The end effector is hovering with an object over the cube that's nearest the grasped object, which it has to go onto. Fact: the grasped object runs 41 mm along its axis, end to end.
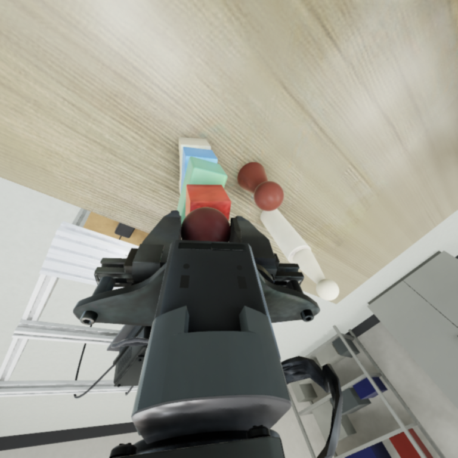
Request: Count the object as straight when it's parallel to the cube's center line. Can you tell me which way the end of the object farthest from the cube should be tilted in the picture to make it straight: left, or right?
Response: Right
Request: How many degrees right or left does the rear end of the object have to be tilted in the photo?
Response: 10° right.
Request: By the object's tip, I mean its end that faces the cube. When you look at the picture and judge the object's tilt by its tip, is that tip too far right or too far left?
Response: The tip is too far right.
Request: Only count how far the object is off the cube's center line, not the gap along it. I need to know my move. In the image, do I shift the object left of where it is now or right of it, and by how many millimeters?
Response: Right of it, 4 mm
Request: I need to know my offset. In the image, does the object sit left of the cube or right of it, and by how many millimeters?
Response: Left of it, 4 mm
